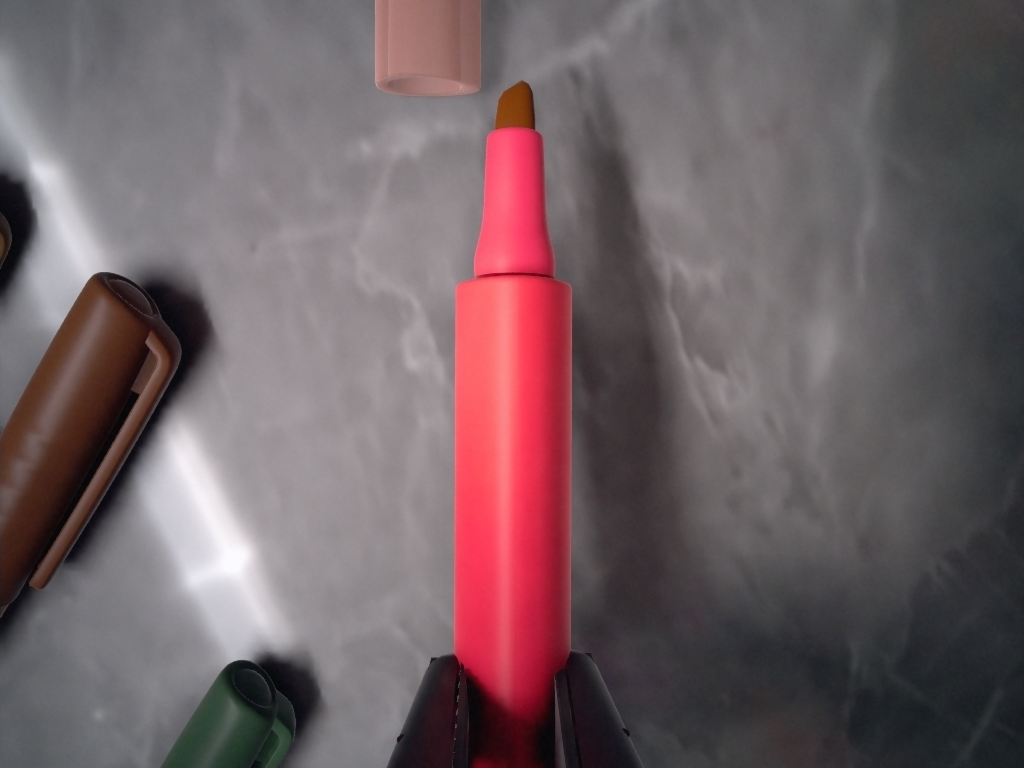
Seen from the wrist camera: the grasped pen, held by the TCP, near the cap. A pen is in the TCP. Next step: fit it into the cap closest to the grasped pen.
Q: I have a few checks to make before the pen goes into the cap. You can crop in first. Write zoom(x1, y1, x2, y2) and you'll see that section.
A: zoom(290, 0, 770, 480)
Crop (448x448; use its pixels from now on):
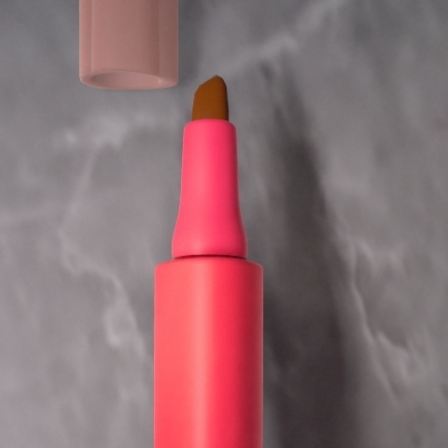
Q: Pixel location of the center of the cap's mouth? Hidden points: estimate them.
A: (125, 80)
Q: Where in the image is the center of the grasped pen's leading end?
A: (213, 75)
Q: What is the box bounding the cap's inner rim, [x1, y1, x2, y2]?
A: [92, 73, 159, 87]
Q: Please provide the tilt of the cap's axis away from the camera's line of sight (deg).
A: 79°
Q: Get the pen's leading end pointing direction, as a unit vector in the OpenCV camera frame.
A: [0.00, -1.00, -0.01]
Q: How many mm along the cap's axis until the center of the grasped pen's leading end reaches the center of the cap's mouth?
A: 1.7 mm
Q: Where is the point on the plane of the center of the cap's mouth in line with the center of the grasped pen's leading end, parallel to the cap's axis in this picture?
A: (213, 62)
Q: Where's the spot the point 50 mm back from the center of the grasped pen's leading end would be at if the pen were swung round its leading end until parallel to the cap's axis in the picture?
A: (206, 422)
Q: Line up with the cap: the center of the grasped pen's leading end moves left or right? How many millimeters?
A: left, 12.9 mm
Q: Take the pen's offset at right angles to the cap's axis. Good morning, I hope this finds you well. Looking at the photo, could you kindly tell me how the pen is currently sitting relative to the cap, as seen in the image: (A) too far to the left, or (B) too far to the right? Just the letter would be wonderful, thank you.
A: B
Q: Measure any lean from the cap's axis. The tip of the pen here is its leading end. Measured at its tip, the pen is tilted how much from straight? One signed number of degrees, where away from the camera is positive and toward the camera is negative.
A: +10°
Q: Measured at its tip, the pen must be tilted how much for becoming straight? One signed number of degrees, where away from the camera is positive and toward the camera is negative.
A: -10°
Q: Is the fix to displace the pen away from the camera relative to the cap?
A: Yes
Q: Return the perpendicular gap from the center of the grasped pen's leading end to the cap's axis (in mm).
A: 19.3 mm
